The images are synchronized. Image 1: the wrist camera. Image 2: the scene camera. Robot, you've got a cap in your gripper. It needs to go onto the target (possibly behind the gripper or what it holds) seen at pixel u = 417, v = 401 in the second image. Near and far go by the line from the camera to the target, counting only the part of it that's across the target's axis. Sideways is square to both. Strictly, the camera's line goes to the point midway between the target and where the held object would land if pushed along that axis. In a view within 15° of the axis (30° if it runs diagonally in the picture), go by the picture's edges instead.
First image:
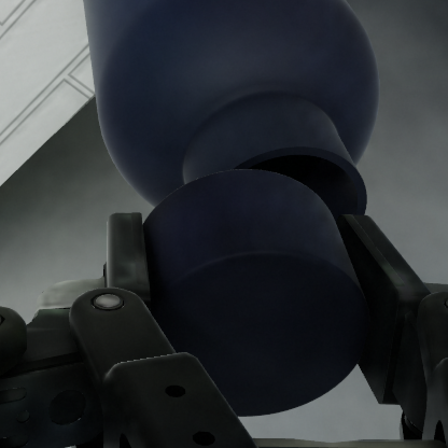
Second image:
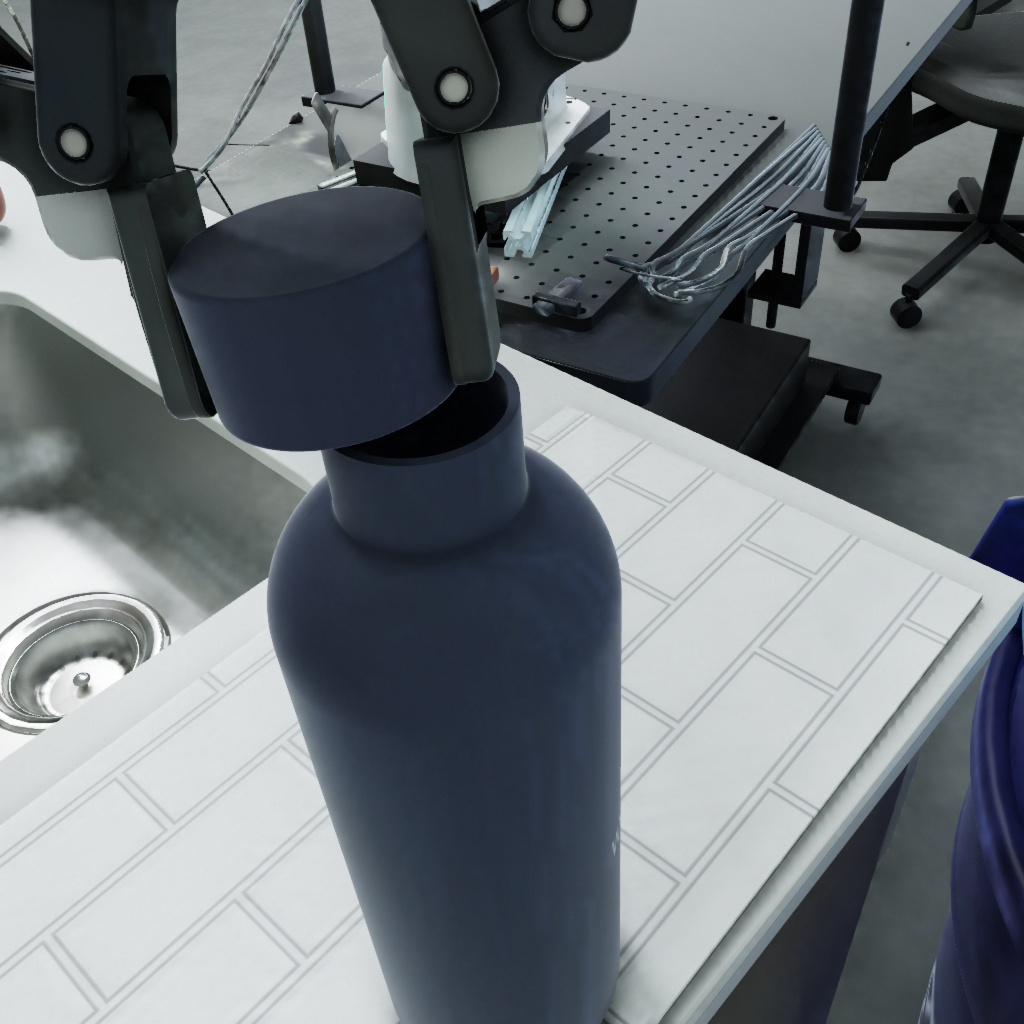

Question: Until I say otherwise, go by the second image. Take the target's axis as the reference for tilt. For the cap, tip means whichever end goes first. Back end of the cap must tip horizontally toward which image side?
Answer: Right

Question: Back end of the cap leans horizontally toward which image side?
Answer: Left

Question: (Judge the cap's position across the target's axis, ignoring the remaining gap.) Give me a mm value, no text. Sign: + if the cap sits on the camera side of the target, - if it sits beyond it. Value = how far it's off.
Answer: 0.9

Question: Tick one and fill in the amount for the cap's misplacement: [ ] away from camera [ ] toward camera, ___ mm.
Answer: Toward camera, 0.9 mm

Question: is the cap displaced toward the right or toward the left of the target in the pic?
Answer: toward the left

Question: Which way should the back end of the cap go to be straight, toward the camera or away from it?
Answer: Toward the camera, by 5°.
